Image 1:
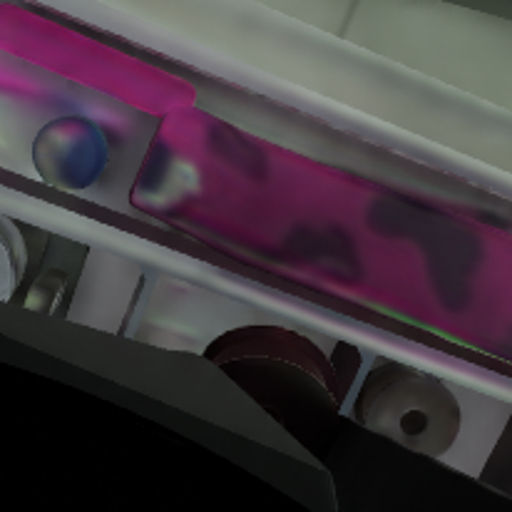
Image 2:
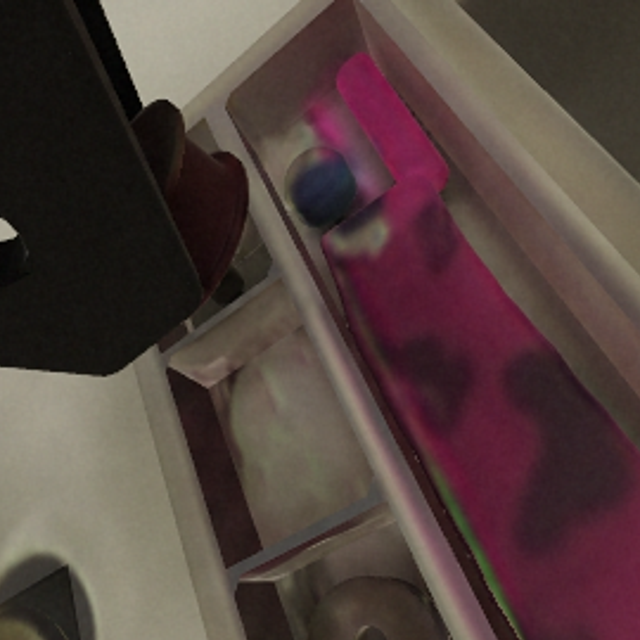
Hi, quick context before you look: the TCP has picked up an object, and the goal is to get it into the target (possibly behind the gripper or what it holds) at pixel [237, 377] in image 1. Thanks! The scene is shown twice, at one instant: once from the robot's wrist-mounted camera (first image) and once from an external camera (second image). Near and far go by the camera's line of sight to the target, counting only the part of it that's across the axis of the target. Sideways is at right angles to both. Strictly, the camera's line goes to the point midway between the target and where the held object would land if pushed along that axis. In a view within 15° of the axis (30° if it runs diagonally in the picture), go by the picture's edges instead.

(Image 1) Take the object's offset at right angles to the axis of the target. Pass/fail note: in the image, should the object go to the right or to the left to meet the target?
To the left
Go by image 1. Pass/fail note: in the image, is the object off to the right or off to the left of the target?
Off to the right
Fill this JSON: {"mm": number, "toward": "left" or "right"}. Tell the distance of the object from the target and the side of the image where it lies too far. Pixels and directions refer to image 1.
{"mm": 4.0, "toward": "right"}
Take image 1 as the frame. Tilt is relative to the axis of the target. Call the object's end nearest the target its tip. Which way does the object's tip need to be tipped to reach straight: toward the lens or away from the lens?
Away from the lens, by 7°.
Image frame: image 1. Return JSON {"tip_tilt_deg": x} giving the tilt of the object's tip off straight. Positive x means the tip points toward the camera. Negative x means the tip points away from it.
{"tip_tilt_deg": 7}
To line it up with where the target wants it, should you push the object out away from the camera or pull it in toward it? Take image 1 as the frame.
Push out
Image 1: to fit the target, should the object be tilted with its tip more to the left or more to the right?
left
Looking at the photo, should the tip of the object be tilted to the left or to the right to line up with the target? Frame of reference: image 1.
To the left.
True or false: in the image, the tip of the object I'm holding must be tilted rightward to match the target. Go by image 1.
False
